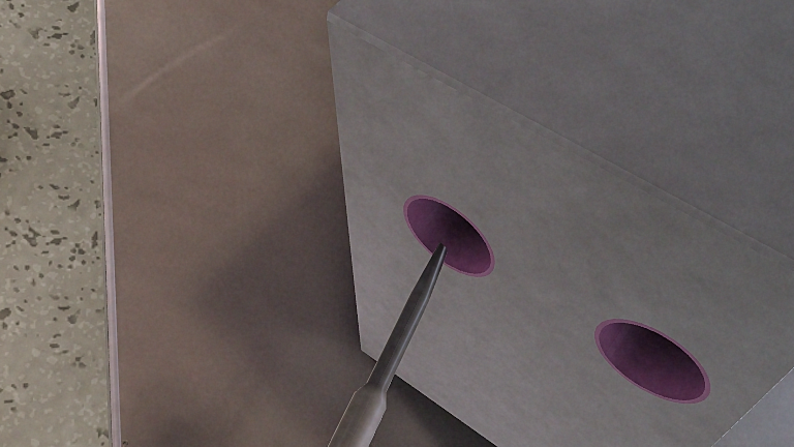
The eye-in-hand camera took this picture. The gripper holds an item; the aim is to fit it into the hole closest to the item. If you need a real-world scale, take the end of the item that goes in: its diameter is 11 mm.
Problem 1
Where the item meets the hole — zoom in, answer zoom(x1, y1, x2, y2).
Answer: zoom(290, 97, 640, 447)
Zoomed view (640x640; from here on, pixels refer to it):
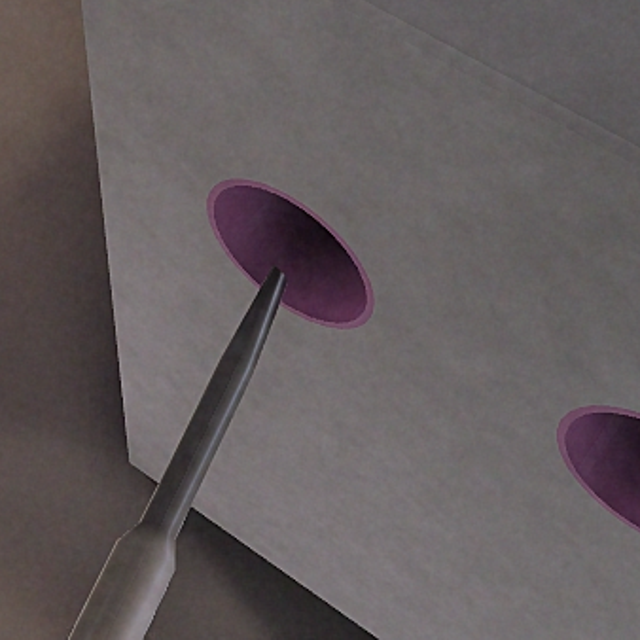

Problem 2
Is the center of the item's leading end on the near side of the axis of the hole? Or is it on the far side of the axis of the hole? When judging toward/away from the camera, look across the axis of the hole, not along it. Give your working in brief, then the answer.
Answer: Leading end at (280, 274), hole at (288, 255)
Gap along the axis ≈ 2.1 mm
Pushed straight in, it lands at (300, 250)
Its miss has a component of 12.0 px to the near side
Scale that way ≈ 7.45 px/mm
Offset = 12.0 / 7.45 = 1.6 mm
=> near side

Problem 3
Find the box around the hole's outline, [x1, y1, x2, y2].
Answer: [213, 185, 366, 322]

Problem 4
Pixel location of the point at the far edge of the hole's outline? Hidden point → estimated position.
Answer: (261, 287)

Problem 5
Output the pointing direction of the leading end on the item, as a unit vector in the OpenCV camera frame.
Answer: [0.41, -0.78, 0.47]

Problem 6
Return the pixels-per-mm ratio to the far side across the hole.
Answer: 7.3

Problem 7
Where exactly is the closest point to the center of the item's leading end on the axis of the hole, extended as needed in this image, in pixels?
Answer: (268, 279)

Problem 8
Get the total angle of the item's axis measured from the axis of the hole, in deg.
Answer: 13
